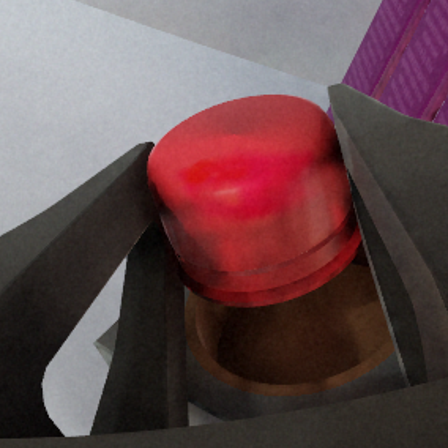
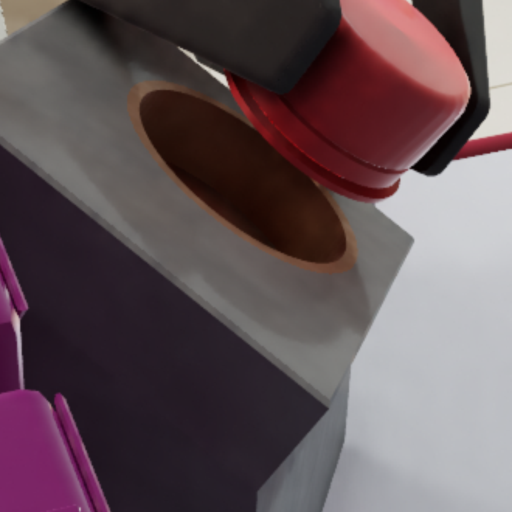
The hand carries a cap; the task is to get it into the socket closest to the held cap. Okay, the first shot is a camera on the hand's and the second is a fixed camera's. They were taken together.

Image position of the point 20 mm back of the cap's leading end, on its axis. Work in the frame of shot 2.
x=394, y=30
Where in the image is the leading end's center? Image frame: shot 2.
x=308, y=125
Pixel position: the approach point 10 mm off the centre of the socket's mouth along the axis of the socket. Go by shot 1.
x=287, y=256
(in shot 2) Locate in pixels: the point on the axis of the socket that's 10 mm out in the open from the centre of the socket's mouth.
x=283, y=125
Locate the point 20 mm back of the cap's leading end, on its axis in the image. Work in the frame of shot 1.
x=237, y=140
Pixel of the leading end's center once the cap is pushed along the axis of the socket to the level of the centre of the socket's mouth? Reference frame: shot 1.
x=288, y=289
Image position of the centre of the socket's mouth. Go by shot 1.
x=301, y=294
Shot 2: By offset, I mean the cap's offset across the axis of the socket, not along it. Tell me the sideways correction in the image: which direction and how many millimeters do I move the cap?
Left, 3 mm
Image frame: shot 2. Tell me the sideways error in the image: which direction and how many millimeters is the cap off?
Right, 3 mm
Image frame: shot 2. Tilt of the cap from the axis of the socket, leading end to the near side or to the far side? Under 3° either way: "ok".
Far side
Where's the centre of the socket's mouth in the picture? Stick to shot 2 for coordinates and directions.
x=244, y=174
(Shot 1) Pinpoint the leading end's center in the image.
x=270, y=240
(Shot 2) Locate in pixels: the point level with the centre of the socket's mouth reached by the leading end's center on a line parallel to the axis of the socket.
x=259, y=186
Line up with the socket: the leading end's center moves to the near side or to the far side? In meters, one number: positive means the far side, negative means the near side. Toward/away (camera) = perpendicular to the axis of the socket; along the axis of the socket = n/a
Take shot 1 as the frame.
-0.002
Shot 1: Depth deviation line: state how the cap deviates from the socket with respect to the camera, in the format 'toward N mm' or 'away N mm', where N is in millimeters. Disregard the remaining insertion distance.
away 2 mm
